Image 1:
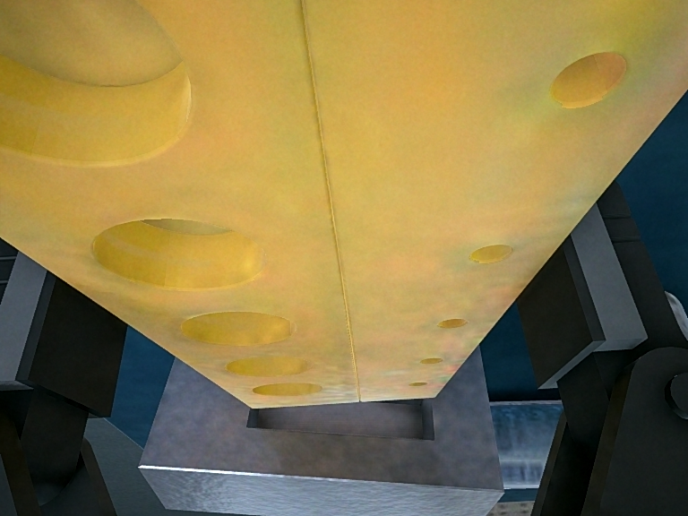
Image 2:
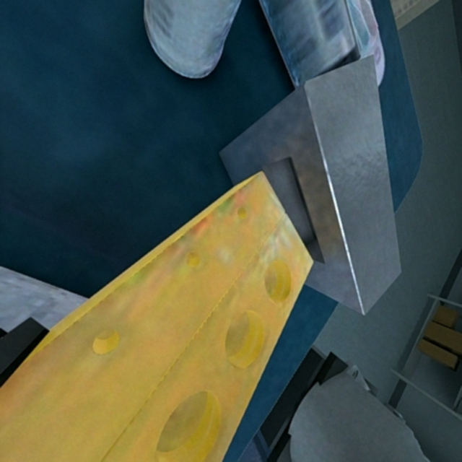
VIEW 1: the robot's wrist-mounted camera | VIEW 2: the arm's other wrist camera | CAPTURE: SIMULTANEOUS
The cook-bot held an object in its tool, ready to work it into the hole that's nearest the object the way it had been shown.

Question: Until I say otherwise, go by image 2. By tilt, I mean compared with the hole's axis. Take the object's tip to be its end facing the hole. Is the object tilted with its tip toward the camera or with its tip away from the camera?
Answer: It's tilted 15.1° with its tip away from the camera.

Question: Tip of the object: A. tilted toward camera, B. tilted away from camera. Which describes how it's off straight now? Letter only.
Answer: B

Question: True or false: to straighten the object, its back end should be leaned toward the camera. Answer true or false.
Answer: false

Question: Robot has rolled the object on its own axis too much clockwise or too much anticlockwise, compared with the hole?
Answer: anticlockwise

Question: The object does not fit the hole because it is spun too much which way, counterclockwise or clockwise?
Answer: counterclockwise

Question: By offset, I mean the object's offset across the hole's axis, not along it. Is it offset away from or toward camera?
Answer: Away

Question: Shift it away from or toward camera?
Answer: Toward

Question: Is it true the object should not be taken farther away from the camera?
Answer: Yes

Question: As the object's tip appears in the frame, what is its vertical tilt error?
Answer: Tip tilted up
